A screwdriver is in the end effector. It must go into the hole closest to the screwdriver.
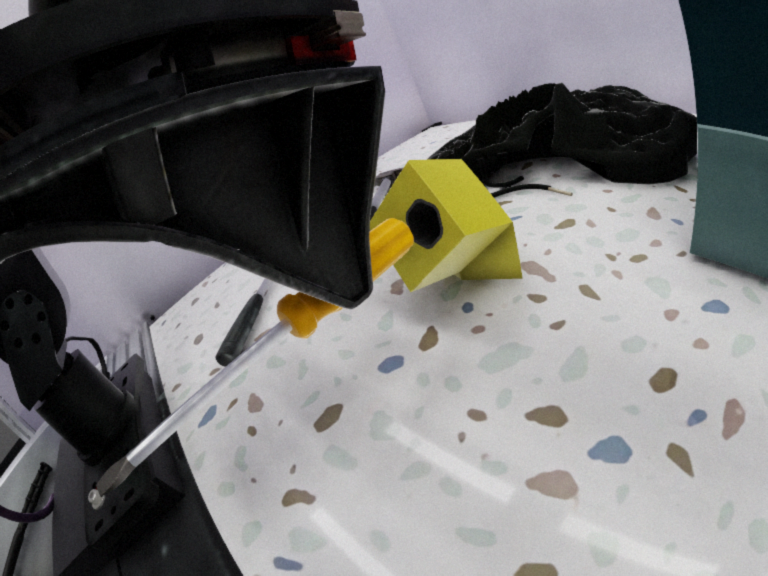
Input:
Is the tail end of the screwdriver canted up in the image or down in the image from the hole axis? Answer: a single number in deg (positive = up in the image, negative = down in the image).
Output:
-18
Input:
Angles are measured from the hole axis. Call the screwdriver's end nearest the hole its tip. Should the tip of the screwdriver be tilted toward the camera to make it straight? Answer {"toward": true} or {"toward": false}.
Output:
{"toward": true}
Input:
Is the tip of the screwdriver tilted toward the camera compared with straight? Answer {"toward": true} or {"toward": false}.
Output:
{"toward": false}
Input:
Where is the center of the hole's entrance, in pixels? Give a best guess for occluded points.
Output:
(423, 223)
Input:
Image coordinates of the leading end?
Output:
(399, 233)
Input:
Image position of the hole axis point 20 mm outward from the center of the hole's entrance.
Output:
(394, 230)
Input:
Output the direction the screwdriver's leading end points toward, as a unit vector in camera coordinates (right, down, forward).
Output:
[0.61, -0.56, 0.55]
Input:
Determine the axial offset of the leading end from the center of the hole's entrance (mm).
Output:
17.7
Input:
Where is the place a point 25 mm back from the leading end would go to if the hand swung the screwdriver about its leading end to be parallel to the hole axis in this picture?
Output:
(356, 244)
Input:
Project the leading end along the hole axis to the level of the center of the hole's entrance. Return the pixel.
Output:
(425, 227)
